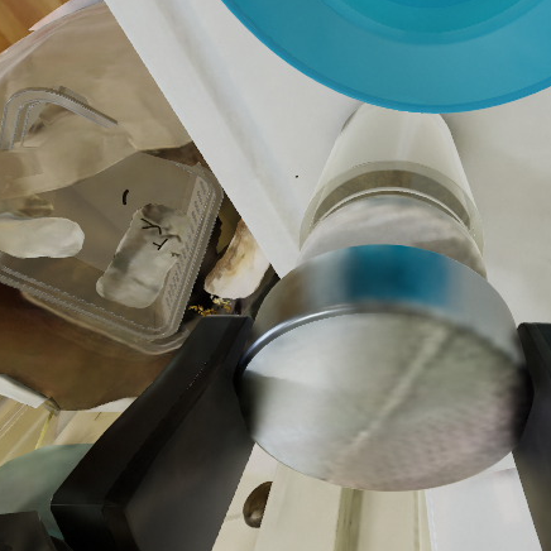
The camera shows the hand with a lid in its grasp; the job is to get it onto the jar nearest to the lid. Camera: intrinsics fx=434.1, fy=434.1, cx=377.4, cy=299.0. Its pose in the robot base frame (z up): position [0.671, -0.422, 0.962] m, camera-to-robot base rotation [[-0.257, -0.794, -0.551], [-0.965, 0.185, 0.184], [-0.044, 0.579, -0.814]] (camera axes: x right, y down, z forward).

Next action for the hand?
Swing the lid's rear end 4° to the near side, pivoting on its leading end. Move the lid 1.8 mm to the near side. Then push it straight on.

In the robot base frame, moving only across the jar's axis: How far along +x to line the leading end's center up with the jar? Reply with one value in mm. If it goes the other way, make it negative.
1.6

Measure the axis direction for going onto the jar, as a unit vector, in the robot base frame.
[0.00, 0.00, -1.00]

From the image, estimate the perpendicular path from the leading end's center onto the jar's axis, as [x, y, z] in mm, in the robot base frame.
[1.6, -0.8, 0.0]
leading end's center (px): (384, 351)
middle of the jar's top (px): (388, 301)
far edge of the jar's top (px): (385, 372)
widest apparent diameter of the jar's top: 199 px
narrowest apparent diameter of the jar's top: 162 px
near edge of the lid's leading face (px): (389, 241)
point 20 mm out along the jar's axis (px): (385, 375)
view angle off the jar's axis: 36°
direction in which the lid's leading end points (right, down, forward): [0.05, -0.63, 0.77]
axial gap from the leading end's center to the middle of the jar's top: 12.7 mm
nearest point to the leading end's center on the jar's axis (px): (386, 344)
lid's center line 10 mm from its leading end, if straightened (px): (382, 395)
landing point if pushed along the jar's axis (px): (386, 308)
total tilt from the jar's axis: 4°
